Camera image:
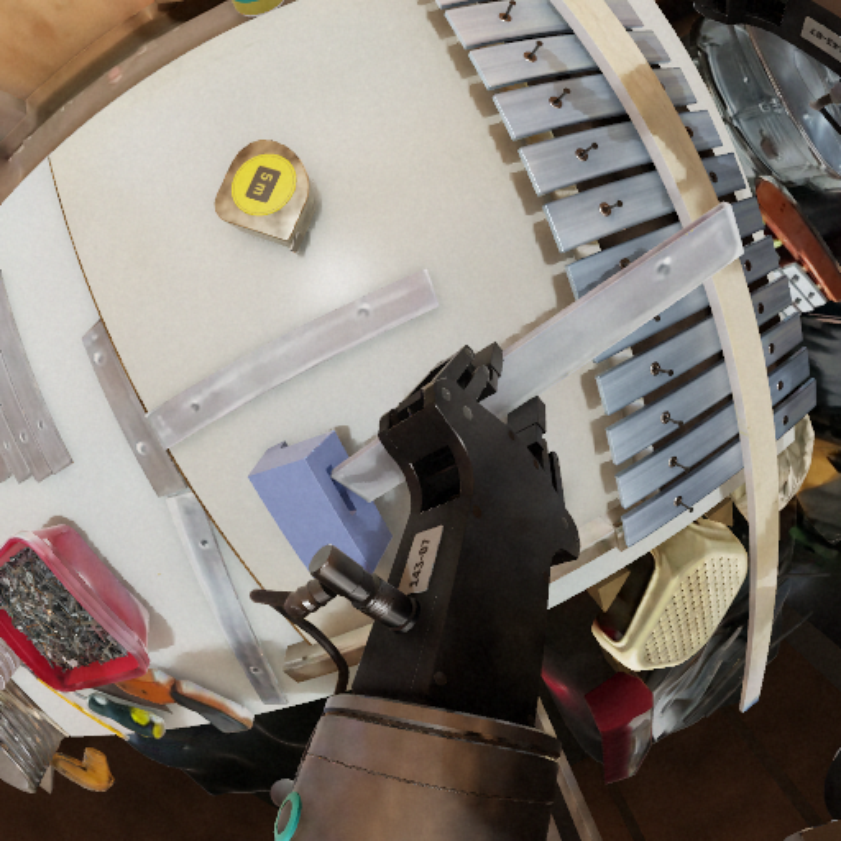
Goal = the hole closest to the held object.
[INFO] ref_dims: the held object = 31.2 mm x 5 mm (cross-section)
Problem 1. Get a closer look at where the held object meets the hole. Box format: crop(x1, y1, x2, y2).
crop(290, 410, 460, 580)
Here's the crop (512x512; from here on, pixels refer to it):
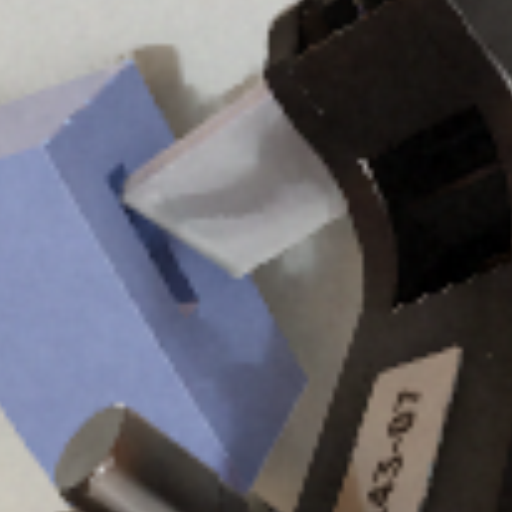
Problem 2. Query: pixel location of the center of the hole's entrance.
(153, 241)
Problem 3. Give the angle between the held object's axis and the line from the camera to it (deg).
53
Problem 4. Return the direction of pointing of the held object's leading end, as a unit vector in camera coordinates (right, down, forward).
[-0.75, 0.51, 0.41]
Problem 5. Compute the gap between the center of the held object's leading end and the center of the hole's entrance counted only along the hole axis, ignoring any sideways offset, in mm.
3.8
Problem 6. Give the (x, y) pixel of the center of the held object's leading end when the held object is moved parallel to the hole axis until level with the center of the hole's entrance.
(164, 236)
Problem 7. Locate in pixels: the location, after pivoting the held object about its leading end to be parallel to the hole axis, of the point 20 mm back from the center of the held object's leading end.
(265, 211)
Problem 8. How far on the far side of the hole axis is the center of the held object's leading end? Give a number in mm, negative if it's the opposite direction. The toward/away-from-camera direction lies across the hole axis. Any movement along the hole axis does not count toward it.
3.8
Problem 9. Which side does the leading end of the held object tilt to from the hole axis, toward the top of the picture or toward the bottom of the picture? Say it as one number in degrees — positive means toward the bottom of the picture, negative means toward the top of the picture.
15
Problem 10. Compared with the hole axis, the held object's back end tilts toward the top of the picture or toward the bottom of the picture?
up
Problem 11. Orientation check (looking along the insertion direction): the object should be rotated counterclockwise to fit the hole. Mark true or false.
False
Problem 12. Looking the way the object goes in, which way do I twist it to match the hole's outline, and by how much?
Clockwise, 25°
